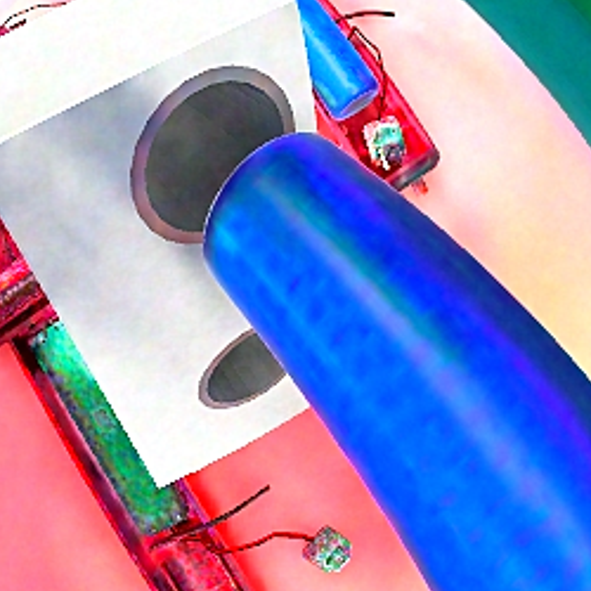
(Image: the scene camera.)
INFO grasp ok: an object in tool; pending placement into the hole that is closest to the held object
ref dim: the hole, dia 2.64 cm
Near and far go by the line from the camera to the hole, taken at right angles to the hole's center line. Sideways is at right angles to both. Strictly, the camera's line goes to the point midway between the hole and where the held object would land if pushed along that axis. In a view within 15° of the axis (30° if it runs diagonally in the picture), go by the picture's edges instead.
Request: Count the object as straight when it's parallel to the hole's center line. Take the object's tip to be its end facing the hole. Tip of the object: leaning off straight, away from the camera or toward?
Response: Toward
